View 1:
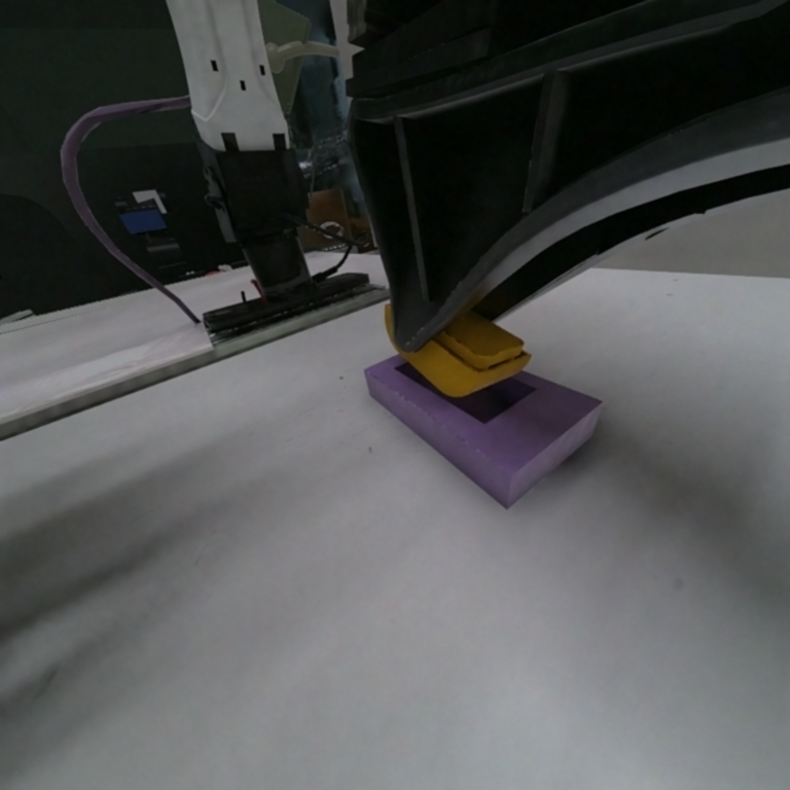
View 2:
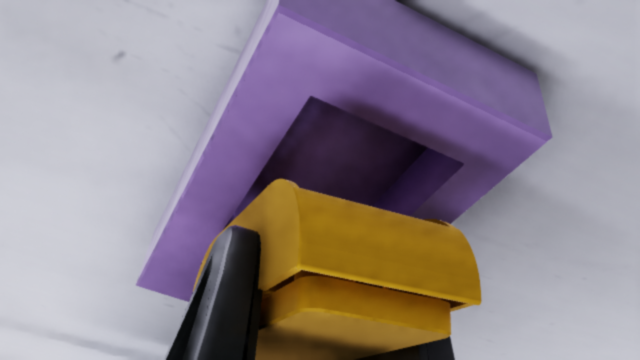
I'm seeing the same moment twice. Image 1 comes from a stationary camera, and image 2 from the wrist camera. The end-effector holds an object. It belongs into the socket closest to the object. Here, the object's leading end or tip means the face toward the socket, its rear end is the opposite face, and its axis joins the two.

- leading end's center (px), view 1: [442, 362]
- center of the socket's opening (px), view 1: [456, 377]
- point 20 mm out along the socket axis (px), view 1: [455, 340]
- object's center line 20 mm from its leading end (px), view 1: [452, 325]
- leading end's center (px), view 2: [312, 229]
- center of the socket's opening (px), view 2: [314, 221]
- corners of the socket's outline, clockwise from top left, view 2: [310, 95], [465, 163], [317, 303], [200, 264]
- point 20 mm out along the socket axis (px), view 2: [304, 300]
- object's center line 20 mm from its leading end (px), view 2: [305, 327]
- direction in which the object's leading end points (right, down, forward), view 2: [0.06, -0.90, 0.43]
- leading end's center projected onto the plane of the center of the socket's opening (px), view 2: [316, 201]
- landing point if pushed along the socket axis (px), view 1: [443, 375]

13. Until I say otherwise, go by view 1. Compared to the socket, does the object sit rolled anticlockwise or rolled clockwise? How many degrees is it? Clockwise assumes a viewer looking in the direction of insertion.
clockwise, 1 degree

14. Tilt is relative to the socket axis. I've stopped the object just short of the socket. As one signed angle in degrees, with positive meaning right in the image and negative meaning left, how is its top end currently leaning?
15°

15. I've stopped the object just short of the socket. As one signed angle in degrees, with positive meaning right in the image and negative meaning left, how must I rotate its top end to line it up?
-15°

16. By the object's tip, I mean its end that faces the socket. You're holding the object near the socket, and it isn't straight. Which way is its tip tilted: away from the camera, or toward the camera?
away

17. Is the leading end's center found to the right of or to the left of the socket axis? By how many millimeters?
left, 6.3 mm

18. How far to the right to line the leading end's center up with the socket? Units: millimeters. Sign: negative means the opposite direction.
6.3

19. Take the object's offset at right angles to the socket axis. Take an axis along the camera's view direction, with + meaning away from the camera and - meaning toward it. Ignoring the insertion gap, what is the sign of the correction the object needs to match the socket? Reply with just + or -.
-

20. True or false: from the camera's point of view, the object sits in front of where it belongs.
False
